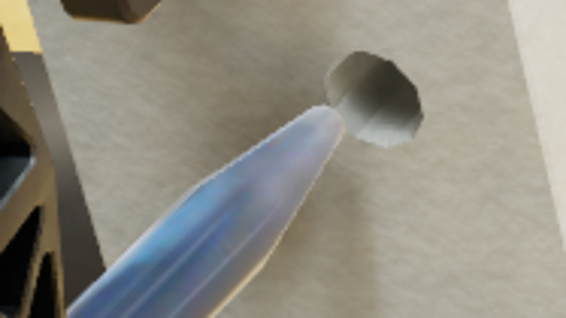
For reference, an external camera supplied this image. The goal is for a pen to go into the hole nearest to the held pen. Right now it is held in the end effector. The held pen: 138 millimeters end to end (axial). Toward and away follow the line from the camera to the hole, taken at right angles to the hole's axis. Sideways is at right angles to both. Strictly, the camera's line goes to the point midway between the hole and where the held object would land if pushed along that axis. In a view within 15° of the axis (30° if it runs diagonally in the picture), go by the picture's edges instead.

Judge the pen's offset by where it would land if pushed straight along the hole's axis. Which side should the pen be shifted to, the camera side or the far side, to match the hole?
The camera side, 2.4 mm.

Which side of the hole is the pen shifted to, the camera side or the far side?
The far side, 2.4 mm.

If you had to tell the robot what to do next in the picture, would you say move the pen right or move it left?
I'd say move it right.
